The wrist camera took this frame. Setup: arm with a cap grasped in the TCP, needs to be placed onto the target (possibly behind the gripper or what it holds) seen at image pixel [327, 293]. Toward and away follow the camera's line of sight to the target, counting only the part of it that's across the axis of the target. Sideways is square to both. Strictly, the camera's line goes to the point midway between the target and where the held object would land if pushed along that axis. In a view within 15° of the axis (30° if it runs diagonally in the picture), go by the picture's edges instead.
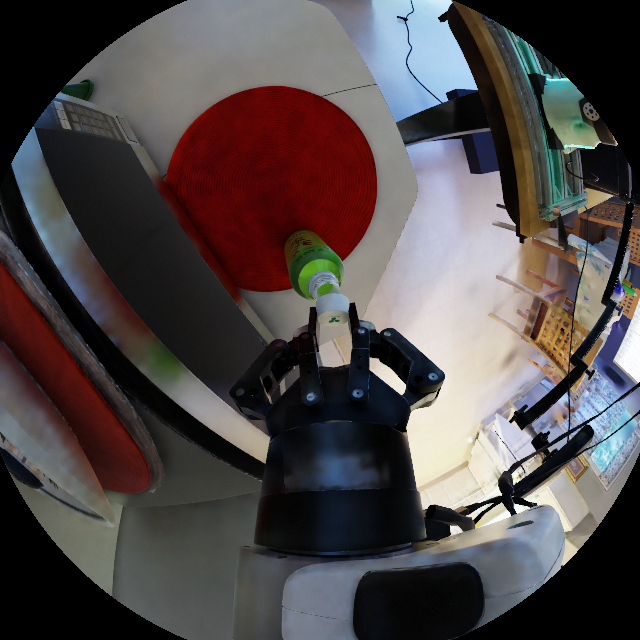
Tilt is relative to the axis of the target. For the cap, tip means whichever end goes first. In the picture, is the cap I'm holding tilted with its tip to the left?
No

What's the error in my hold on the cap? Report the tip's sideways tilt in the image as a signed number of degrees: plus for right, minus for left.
19°

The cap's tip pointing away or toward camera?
toward

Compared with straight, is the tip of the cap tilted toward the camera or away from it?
The tip is tilted 27° toward the camera.

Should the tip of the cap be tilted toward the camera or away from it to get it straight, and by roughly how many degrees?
Away from the camera, 27°
